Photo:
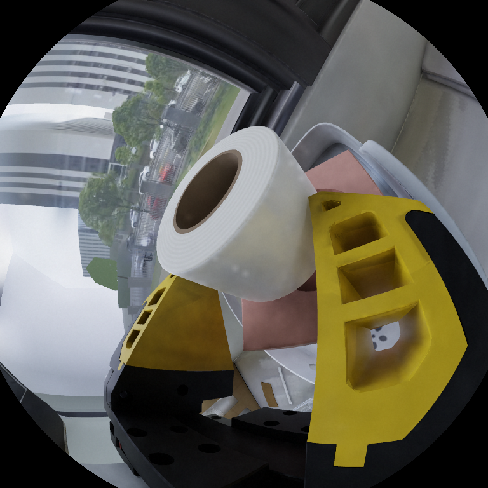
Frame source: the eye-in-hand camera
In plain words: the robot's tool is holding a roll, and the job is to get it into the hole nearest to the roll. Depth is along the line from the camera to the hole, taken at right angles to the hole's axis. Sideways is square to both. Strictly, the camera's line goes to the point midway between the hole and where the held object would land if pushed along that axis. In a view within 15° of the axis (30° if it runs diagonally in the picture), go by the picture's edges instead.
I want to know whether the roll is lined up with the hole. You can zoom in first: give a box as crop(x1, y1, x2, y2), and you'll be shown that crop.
crop(170, 110, 420, 360)
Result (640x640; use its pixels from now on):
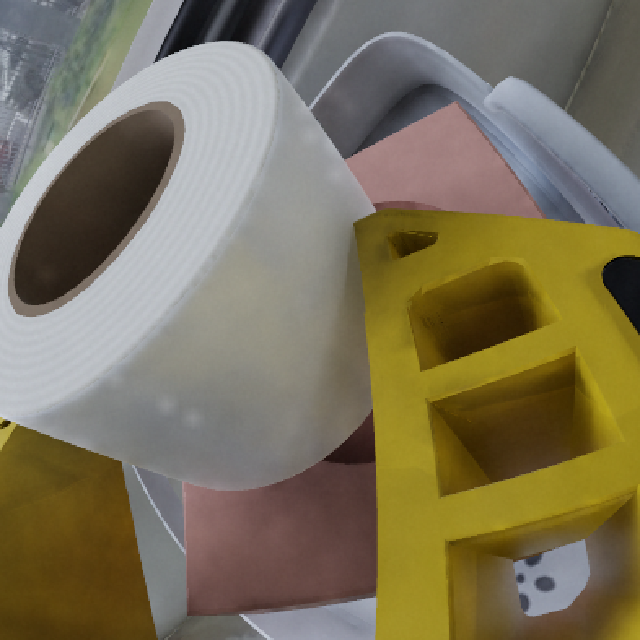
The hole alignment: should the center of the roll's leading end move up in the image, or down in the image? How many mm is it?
up, 17.7 mm
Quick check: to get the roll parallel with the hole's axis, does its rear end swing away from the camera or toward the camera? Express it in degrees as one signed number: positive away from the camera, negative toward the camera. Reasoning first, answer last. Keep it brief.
If it were straight, the roll would be seen about 45° from end-on
It's seen about 44° from end-on
Its rear end leans 45 - 44 = 1° toward the camera, so its leading end points away from the camera
So: 1
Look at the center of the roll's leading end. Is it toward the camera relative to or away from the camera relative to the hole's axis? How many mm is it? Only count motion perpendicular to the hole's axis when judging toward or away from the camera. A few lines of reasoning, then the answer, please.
Leading end at [249, 326], hole at [363, 317]
Gap along the axis ≈ 20.8 mm
Pushed straight in, it lands at [300, 366]
Its miss has a component of 10.9 px away from the camera
Scale that way ≈ 3.62 px/mm
Offset = 10.9 / 3.62 = 3.0 mm
So: away, 3.0 mm
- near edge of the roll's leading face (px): [347, 441]
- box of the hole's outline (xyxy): [242, 201, 508, 463]
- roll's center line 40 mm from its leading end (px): [94, 208]
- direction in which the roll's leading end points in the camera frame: [0.63, 0.41, 0.66]
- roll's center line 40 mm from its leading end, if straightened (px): [94, 206]
